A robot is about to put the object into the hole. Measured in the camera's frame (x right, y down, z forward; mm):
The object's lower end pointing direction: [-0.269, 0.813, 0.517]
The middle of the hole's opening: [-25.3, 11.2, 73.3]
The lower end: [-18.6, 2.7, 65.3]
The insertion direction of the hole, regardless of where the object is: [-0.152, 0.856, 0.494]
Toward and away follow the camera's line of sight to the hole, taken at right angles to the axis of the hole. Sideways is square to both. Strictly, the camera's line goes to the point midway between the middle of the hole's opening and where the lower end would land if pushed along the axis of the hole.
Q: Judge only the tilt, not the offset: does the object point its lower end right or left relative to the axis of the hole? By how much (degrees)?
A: 6° left
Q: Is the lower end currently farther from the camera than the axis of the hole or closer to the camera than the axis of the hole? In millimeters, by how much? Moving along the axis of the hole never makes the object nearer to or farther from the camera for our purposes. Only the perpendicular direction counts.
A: 3.9 mm closer
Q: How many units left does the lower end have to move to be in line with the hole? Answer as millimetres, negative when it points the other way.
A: 3.9
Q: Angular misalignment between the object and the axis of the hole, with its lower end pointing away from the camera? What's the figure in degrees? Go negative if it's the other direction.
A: 4
